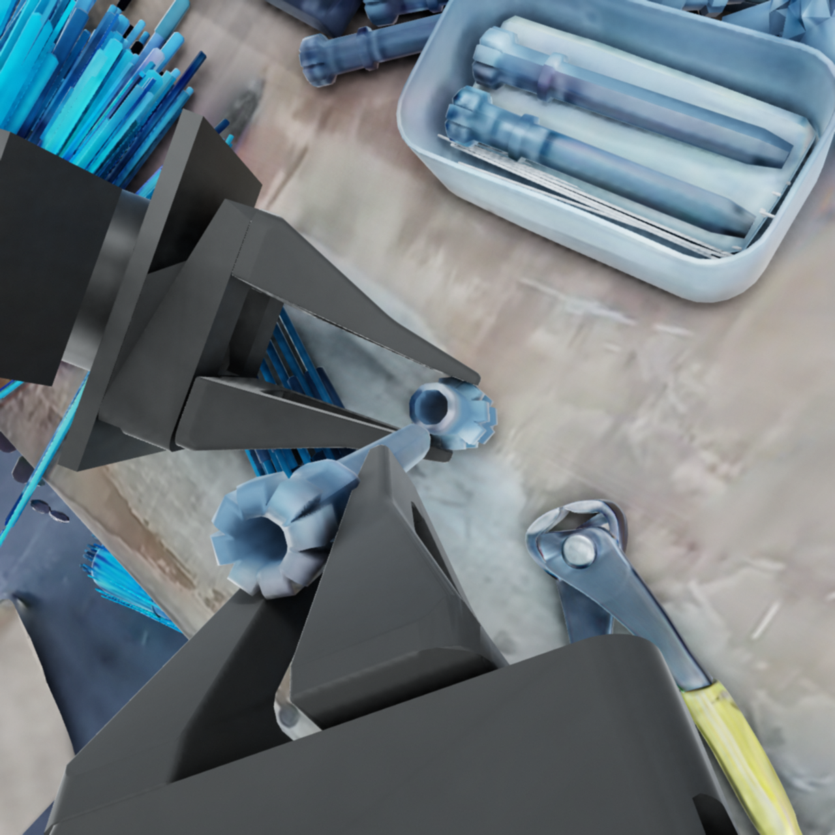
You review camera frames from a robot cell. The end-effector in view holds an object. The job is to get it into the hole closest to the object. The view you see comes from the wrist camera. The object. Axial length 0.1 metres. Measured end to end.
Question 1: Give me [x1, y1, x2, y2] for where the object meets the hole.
[360, 350, 510, 500]
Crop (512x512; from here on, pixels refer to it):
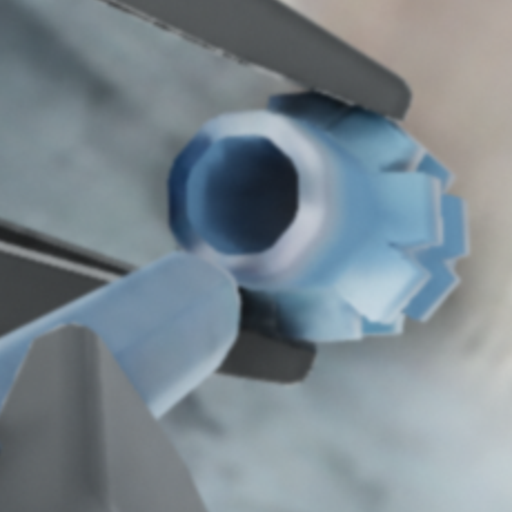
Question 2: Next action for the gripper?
Tilt the object's rear end 10 degrees up in the image and 12 degrees farther from the camera, pivoting on its leading end. Shift the object 9 mm up in the image and 2 mm farther from the camera. Then guide it straight in.
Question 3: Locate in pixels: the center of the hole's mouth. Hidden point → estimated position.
(242, 195)
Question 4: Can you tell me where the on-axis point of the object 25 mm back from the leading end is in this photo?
(120, 351)
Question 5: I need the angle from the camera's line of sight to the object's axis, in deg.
16 degrees
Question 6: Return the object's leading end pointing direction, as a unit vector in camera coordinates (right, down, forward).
[0.23, -0.12, 0.97]
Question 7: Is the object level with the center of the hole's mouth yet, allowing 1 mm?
no
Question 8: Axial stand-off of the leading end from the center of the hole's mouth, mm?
9 mm
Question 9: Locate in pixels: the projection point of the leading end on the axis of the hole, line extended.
(202, 183)
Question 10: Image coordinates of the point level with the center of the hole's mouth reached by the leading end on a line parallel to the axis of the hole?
(240, 306)
